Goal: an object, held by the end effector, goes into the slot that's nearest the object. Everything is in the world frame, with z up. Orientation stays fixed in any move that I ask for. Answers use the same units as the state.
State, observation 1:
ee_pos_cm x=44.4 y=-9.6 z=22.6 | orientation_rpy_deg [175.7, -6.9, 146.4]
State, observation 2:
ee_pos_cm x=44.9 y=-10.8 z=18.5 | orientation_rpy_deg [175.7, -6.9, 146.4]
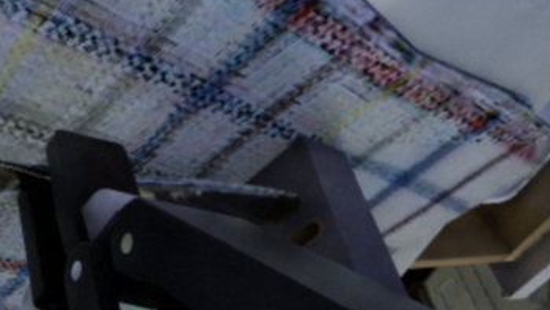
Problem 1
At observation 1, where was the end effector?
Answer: x=44.4 y=-9.6 z=22.6
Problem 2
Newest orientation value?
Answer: [175.7, -6.9, 146.4]
